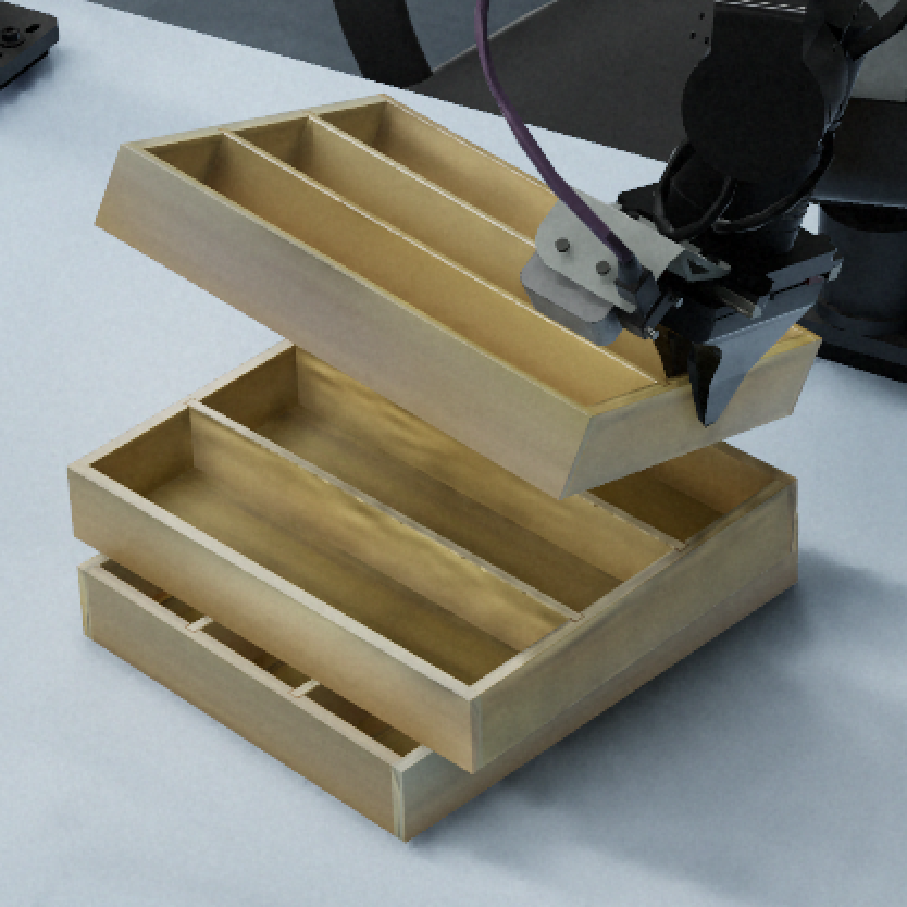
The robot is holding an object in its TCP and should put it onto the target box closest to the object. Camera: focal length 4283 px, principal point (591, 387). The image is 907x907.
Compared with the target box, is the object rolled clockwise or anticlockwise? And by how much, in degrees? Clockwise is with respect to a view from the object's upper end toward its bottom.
anticlockwise, 8.9°

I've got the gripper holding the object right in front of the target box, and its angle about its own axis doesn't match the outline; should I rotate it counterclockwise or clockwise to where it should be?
Rotate it 8.9° clockwise.

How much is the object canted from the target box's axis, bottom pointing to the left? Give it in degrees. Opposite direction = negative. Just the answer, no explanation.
20.9
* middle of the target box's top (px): (430, 472)
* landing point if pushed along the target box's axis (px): (455, 445)
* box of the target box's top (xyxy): [64, 272, 799, 702]
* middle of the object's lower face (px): (450, 322)
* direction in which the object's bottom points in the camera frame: [-0.34, 0.87, 0.36]

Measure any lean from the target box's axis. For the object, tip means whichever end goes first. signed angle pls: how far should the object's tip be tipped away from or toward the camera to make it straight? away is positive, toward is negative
+11.4°

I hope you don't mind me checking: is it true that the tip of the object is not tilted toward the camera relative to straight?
No
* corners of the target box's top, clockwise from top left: (64, 466), (396, 272), (799, 478), (469, 702)

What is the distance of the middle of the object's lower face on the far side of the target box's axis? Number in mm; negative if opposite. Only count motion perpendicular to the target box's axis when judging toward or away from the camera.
20
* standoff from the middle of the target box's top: 67 mm

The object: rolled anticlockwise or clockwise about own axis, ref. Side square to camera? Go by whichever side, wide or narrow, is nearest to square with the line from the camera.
clockwise
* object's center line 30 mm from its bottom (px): (472, 262)
